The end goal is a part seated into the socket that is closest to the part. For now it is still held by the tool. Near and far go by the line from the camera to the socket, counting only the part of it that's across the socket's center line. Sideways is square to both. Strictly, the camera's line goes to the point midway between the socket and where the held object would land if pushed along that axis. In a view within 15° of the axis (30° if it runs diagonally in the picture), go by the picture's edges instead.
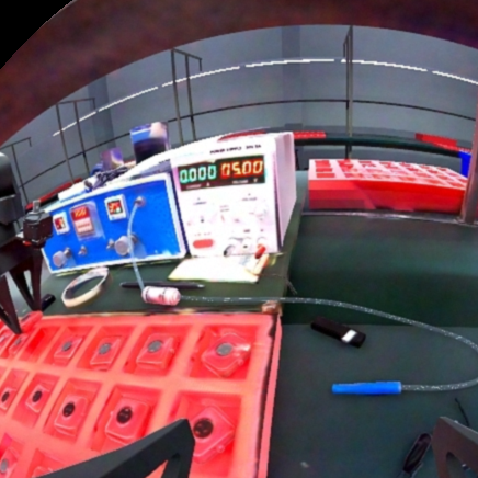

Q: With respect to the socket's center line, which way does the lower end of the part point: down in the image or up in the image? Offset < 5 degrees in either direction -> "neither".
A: Down

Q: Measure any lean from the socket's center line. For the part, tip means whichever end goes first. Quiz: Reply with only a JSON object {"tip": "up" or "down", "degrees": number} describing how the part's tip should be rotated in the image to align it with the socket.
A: {"tip": "up", "degrees": 8}

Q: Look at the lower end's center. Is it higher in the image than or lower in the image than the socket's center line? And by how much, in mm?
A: Higher, 4 mm

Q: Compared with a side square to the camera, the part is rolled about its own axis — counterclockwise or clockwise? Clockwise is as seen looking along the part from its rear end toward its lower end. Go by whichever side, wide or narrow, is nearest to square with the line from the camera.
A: Counterclockwise

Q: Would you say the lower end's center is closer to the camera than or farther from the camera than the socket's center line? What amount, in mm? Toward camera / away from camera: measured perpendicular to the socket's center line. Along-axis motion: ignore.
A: Can't tell exactly from this view: somewhere between 13 mm closer and 3 mm farther. I'd look again from closer, or from another side.

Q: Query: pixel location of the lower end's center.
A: (28, 325)

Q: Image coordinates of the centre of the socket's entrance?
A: (37, 343)

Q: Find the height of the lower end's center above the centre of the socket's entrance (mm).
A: 29 mm

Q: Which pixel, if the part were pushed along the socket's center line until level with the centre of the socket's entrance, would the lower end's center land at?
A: (40, 342)

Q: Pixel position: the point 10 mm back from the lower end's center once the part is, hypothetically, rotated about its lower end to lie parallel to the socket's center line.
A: (24, 319)
